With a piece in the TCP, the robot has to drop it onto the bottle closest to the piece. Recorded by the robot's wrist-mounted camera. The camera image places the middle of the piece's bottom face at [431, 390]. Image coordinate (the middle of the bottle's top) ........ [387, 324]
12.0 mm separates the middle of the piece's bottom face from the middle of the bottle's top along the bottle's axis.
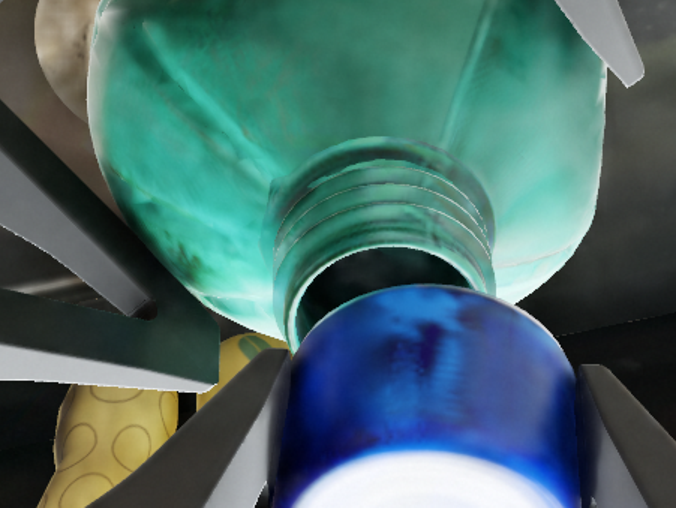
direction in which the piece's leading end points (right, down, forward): [0.04, -0.50, 0.87]
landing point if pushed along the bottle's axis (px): [422, 323]
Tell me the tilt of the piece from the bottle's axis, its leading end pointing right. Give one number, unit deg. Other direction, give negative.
8
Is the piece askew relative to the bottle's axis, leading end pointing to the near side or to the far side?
near side
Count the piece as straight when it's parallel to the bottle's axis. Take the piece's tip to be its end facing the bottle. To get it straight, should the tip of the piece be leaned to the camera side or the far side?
Lean it 3° to the far side.
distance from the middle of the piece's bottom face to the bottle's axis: 4.5 mm
